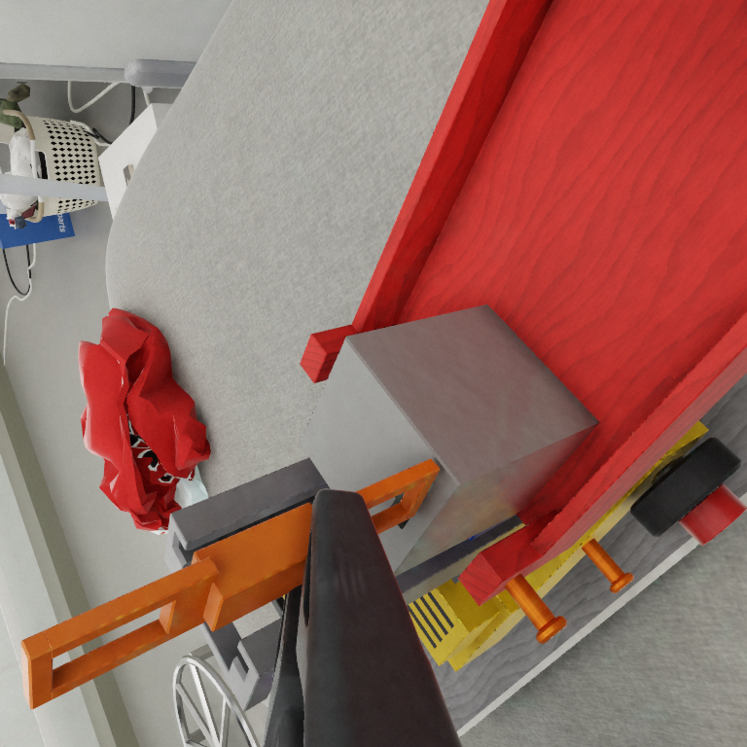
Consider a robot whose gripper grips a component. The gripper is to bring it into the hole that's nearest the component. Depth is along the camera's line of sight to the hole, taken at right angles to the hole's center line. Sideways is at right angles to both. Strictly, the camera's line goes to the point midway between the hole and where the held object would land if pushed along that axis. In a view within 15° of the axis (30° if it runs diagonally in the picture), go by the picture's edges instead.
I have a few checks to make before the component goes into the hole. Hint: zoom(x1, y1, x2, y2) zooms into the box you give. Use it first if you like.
zoom(150, 330, 510, 690)
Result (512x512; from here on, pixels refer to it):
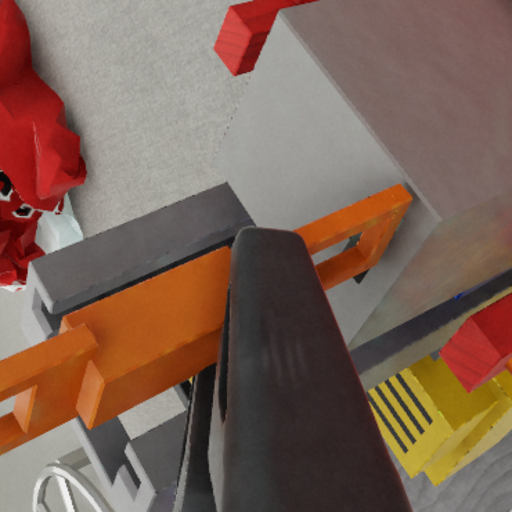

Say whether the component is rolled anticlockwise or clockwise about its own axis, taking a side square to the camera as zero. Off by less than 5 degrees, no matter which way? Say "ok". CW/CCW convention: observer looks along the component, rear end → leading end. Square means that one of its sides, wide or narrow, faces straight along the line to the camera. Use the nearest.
Anticlockwise

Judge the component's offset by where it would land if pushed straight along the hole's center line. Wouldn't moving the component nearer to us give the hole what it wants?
No

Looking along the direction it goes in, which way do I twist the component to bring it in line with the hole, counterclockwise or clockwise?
Twist it 4° clockwise.

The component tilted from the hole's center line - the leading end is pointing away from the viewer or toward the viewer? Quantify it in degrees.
0 degrees

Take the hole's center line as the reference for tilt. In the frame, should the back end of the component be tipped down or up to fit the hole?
up

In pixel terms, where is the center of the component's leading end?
(388, 224)

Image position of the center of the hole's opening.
(370, 238)

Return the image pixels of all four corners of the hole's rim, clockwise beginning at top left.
(382, 189), (404, 218), (358, 285), (338, 257)

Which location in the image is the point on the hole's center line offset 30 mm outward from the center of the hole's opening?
(192, 316)

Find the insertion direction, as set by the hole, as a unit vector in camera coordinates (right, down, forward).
[0.77, -0.21, 0.61]

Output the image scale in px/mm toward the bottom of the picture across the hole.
7.2

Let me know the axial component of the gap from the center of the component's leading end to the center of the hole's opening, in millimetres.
0.9

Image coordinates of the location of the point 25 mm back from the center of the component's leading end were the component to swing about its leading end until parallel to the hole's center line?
(239, 288)

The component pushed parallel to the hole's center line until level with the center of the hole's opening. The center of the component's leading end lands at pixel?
(393, 222)
